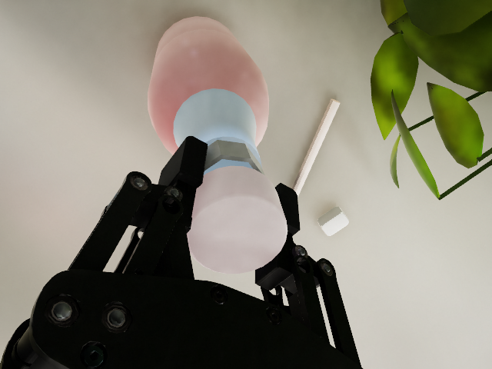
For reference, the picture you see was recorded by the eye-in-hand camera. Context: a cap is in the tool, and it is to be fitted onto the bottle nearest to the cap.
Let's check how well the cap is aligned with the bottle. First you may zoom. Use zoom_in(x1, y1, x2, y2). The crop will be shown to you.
zoom_in(140, 140, 290, 290)
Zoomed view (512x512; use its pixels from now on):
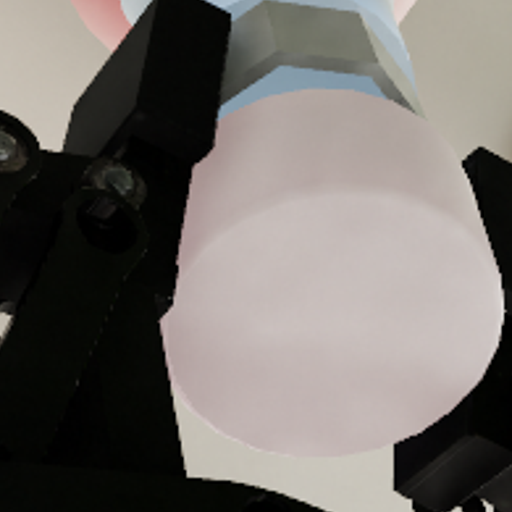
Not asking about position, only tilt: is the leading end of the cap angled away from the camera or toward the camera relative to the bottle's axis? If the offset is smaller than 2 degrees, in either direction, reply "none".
toward
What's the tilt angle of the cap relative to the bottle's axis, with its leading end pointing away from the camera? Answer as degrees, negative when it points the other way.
-4
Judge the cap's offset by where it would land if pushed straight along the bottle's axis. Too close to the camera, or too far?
Too far.
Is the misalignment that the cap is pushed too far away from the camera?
Yes
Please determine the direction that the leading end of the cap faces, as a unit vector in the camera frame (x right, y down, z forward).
[-0.12, -0.52, 0.85]
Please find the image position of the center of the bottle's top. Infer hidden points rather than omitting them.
[305, 168]
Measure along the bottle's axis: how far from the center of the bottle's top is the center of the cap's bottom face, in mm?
2.1 mm
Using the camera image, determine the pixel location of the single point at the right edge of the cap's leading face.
[472, 193]
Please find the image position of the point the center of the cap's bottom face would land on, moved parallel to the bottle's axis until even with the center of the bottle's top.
[313, 216]
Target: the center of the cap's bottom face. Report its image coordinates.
[316, 227]
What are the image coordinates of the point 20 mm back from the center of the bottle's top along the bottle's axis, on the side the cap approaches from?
[333, 281]
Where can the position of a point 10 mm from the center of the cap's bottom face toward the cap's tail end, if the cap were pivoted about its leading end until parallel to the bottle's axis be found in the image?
[329, 284]
